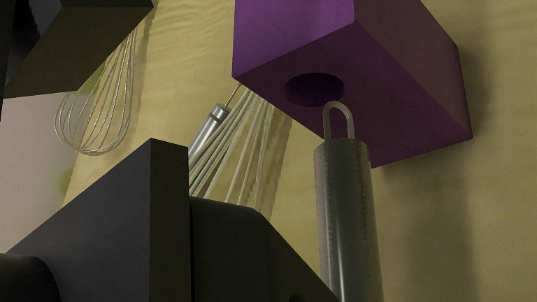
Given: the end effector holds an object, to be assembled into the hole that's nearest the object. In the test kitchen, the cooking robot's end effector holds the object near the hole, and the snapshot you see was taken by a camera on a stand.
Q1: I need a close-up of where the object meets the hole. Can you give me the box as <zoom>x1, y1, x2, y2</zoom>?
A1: <zoom>170, 0, 440, 270</zoom>
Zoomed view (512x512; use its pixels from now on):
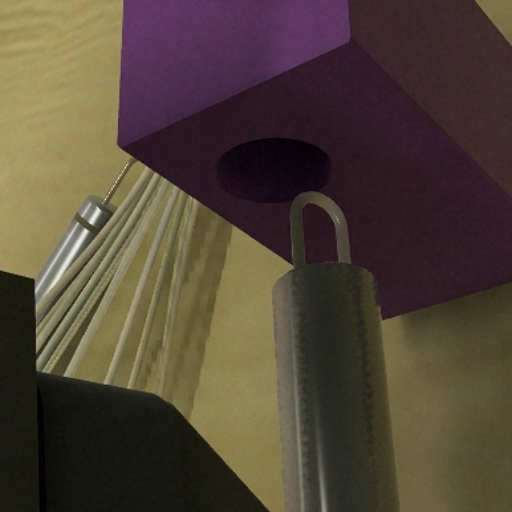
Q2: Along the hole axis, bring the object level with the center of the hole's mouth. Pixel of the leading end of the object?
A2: [316, 180]
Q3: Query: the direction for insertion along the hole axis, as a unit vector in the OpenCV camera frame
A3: [0.01, -0.89, 0.46]
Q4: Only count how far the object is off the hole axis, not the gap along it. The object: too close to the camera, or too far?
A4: Too far
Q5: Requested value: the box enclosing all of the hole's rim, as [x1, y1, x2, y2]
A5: [214, 137, 333, 203]
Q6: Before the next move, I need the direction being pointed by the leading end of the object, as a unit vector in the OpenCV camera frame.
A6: [-0.01, -0.88, 0.47]
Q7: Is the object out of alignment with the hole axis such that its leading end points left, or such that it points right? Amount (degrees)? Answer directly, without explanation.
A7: Left, 1.2°
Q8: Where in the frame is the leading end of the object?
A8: [316, 193]
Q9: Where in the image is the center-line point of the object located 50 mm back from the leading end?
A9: [338, 465]
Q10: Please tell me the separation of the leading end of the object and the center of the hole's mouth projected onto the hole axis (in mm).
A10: 3 mm
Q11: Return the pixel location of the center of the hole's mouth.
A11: [273, 172]
